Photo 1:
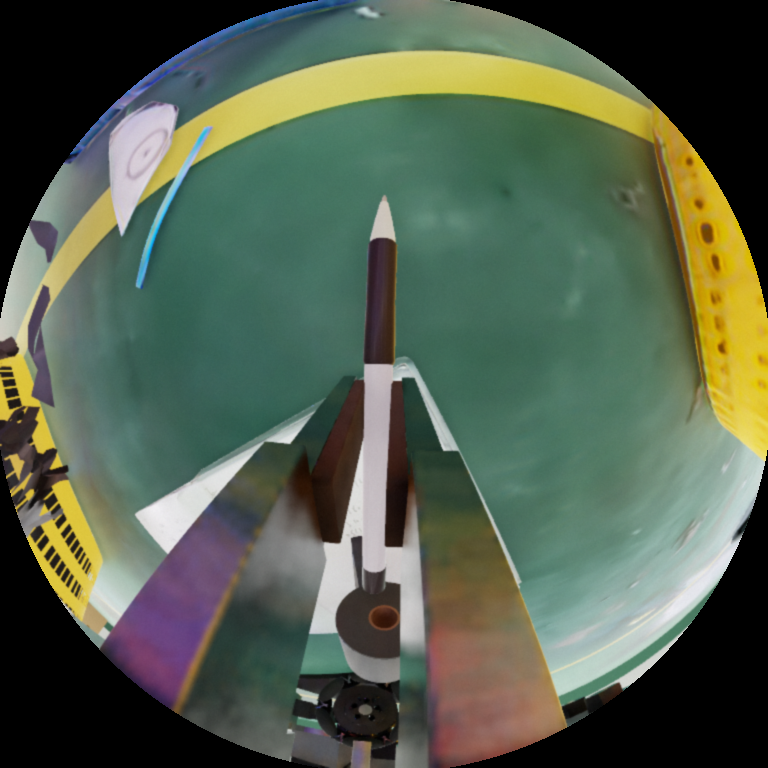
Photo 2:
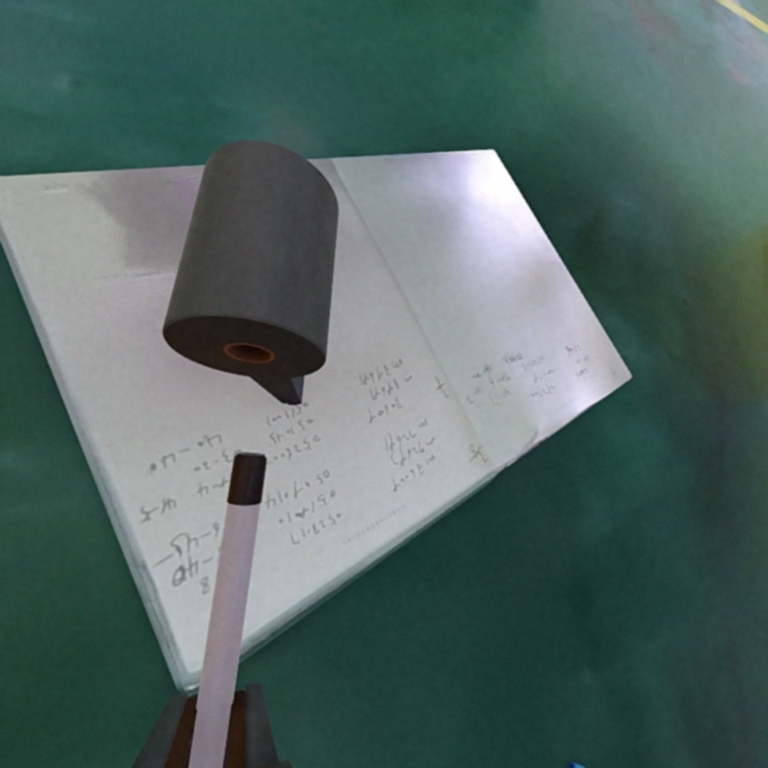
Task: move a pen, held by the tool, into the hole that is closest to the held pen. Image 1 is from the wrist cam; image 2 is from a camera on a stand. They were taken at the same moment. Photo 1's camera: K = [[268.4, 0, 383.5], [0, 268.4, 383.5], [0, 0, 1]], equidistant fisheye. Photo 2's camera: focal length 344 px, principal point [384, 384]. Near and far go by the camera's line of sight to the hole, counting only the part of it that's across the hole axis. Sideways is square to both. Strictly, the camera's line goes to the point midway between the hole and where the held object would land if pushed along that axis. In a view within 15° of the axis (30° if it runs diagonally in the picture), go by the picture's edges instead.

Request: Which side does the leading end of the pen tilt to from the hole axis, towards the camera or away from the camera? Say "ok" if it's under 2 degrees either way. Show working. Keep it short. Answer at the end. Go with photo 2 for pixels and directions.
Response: If it were straight, the pen would be seen about 84° from end-on
It's seen about 97° from end-on
Its tail end leans 97 - 84 = 13° away from the camera, so its leading end points towards the camera
=> Towards

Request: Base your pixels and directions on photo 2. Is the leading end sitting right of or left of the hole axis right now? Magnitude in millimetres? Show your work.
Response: Leading end at [251, 454], hole at [249, 353]
Gap along the axis ≈ 27.9 mm
Pushed straight in, it lands at [265, 355]
Its miss has a component of 16.2 px right
Scale that way ≈ 3.75 px/mm
Offset = 16.2 / 3.75 = 4.3 mm
=> 4.3 mm right

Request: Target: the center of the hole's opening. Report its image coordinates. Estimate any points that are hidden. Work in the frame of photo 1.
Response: [384, 617]

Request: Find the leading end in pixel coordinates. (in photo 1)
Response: [373, 588]

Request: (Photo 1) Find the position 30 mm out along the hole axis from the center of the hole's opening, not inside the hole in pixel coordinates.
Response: [385, 584]

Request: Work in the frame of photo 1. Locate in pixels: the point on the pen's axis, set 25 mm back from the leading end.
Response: [374, 536]

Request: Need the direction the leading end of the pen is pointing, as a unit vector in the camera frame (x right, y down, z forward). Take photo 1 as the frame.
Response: [-0.03, 1.00, 0.02]

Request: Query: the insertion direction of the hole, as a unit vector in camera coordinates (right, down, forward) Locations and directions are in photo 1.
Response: [-0.02, 0.97, 0.25]

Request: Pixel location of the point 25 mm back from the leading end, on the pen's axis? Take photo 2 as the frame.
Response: [236, 554]

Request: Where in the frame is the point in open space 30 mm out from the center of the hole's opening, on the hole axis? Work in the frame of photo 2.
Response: [232, 461]

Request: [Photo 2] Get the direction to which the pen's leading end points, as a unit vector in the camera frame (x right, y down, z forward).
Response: [0.10, -0.99, 0.11]

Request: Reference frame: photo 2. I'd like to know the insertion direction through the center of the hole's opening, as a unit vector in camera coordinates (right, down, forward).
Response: [0.02, -0.95, 0.32]

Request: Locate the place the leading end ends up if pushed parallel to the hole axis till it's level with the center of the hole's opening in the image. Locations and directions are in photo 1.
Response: [374, 618]
